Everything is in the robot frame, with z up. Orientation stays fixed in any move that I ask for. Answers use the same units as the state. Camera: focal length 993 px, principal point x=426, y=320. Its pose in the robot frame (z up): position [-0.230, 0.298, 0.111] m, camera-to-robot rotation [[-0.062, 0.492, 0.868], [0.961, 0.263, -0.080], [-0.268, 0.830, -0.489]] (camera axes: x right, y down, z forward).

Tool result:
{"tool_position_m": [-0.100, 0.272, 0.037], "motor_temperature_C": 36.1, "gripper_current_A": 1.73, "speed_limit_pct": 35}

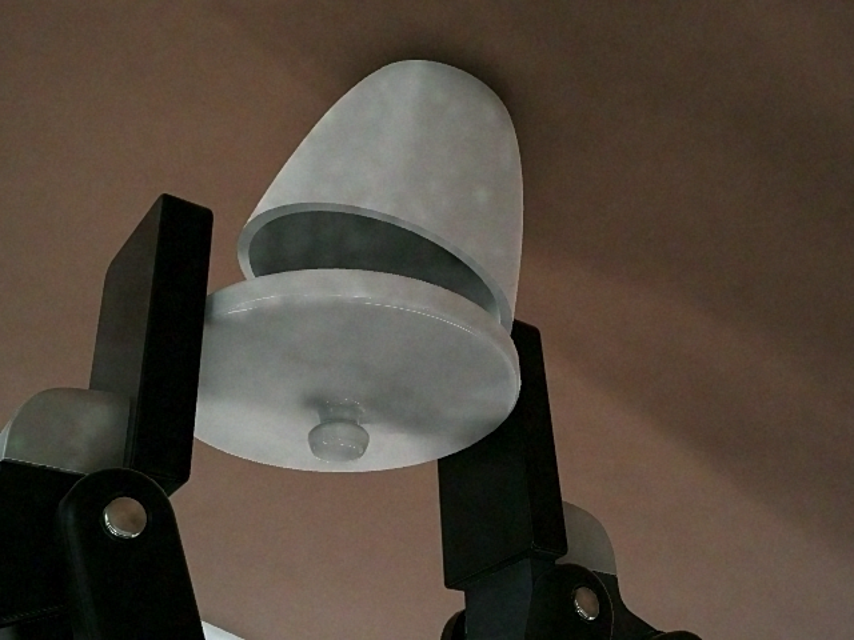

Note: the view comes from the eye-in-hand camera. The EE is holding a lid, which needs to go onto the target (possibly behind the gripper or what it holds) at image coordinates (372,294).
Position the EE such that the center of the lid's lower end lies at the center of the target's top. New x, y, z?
[-0.100, 0.273, 0.023]

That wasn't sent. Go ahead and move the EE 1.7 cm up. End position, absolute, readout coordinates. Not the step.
[-0.100, 0.272, 0.054]
